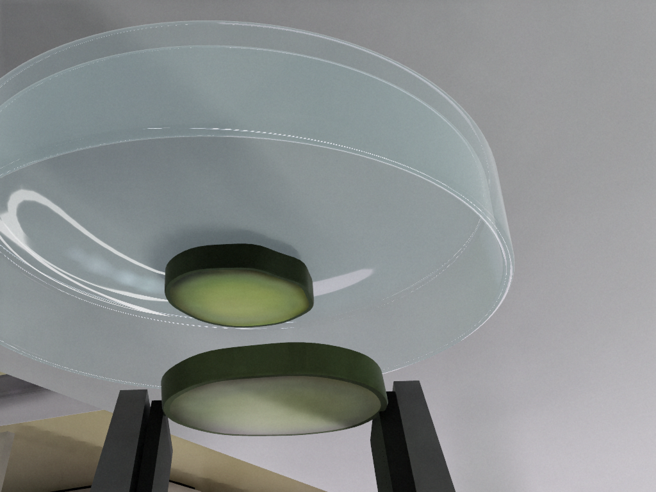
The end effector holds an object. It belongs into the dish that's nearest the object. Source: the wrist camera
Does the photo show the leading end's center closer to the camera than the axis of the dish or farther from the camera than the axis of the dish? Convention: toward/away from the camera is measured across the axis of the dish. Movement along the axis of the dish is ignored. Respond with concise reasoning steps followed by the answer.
Leading end at (272, 382), dish at (233, 306)
Gap along the axis ≈ 18.2 mm
Pushed straight in, it lands at (272, 274)
Its miss has a component of 32.4 px closer to the camera
Scale that way ≈ 2.6 px/mm
Offset = 32.4 / 2.6 = 12.5 mm
Final answer: Closer
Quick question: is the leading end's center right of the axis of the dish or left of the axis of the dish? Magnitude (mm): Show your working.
Leading end at (272, 382), dish at (233, 306)
Gap along the axis ≈ 18.2 mm
Pushed straight in, it lands at (272, 274)
Its miss has a component of 38.2 px right
Scale that way ≈ 5.91 px/mm
Offset = 38.2 / 5.91 = 6.5 mm
Final answer: Right, 6.5 mm
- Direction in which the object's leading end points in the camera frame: [-0.05, -0.87, 0.49]
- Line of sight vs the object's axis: 71°
